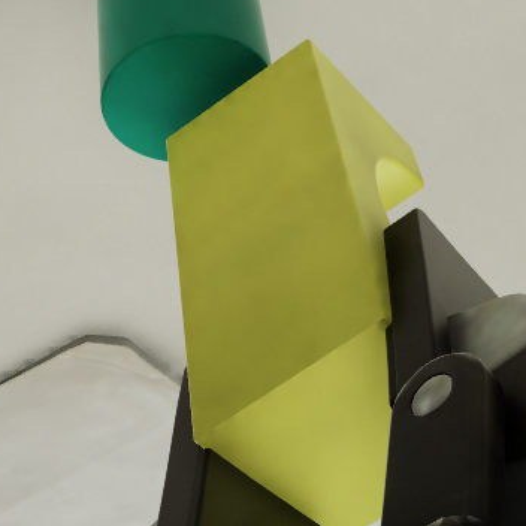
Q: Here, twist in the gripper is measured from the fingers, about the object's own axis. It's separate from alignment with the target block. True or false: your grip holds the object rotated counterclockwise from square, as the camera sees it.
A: False
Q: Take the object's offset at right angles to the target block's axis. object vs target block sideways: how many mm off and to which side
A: 15 mm, right
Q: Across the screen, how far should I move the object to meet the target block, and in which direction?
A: 15 mm to the left
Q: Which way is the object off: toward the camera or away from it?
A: Away from the camera, 5 mm.
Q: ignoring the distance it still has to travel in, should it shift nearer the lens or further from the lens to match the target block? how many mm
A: nearer the lens, 5 mm
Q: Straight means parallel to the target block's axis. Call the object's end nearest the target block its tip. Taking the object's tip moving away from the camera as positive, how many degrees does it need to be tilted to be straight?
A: -7°
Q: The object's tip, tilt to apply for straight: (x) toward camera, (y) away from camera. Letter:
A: x
